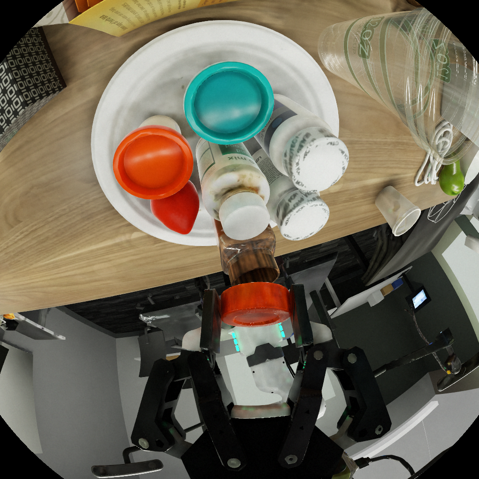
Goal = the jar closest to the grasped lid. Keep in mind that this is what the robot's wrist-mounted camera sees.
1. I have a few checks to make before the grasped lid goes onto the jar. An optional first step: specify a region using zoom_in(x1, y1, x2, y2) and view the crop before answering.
zoom_in(180, 220, 310, 350)
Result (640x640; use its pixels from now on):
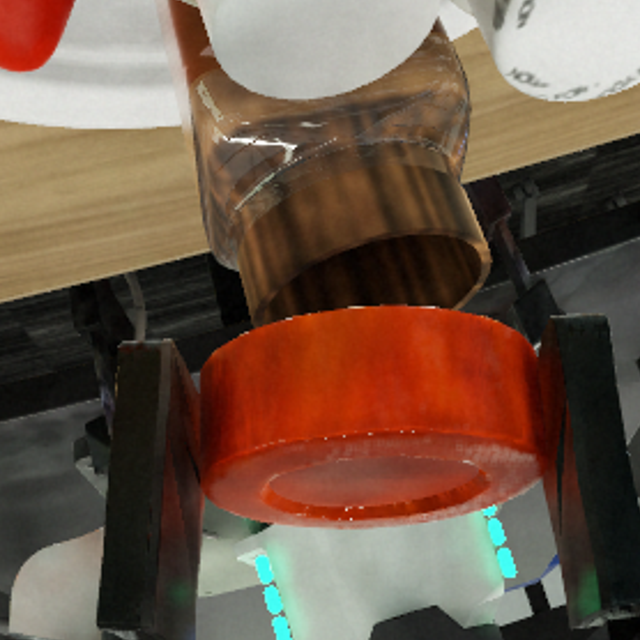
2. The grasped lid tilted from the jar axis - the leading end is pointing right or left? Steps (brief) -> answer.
Leading end at [368, 379]
10 mm back along its center line: [373, 451]
If it were straight, that would be at [390, 448]
The difference has a component of 17.8 px left
At about 7.95 px/mm, that's 17.8 / 7.95 = 2.2 mm
Its back end leans asin(2.2 / 10) = 13° that way, so its leading end points right
Answer: right
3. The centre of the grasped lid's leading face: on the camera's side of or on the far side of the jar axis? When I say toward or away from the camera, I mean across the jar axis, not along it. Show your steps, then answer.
Leading end at [368, 379], jar at [374, 299]
Gap along the axis ≈ 16.6 mm
Pushed straight on, it lands at [334, 272]
Its miss has a component of 37.4 px towards the camera
Scale that way ≈ 3.1 px/mm
Offset = 37.4 / 3.1 = 12.1 mm
Answer: camera's side
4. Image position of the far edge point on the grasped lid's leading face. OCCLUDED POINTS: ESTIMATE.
[387, 432]
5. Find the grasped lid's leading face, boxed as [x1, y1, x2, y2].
[199, 304, 536, 434]
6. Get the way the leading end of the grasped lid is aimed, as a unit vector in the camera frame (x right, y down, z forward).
[-0.02, -0.78, 0.62]
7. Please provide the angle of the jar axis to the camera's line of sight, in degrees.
64
